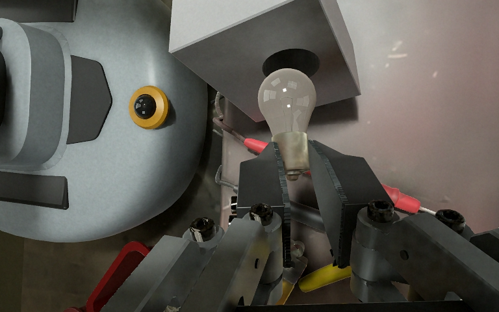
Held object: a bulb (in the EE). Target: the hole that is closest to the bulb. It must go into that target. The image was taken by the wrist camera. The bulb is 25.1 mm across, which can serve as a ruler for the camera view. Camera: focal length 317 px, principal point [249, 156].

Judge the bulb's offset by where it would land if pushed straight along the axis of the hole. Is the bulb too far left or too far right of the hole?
left
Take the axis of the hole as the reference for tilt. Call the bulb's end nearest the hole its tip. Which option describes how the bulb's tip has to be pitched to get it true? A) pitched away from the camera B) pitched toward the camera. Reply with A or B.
A
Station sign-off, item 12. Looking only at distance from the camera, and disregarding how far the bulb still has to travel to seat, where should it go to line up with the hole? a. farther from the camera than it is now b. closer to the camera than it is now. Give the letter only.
a
